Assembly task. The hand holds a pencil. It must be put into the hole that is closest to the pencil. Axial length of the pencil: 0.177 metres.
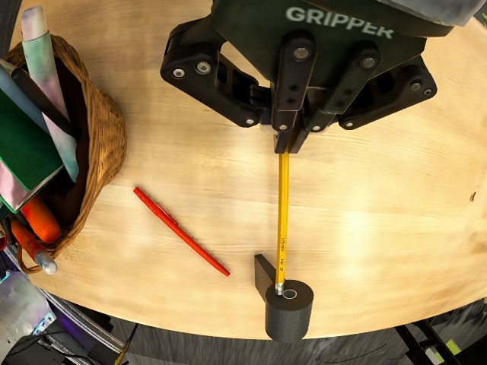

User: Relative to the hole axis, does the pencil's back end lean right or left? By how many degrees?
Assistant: right, 1°

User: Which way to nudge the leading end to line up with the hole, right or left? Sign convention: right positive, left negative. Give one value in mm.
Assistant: 9.7

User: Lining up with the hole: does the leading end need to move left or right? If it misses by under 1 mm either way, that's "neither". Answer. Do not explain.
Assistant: right

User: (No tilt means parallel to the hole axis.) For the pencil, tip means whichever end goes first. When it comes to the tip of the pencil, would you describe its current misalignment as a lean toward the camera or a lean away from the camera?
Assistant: Toward

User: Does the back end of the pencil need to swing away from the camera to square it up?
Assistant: No

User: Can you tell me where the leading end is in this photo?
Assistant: (279, 292)

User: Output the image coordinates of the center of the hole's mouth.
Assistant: (289, 293)

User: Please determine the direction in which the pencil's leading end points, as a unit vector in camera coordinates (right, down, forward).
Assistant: [0.02, 0.98, 0.22]

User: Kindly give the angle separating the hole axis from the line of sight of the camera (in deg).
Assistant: 48°

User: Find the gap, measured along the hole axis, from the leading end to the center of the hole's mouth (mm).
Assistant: 1.8 mm

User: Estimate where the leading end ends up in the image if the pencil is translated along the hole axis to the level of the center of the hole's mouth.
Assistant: (279, 293)
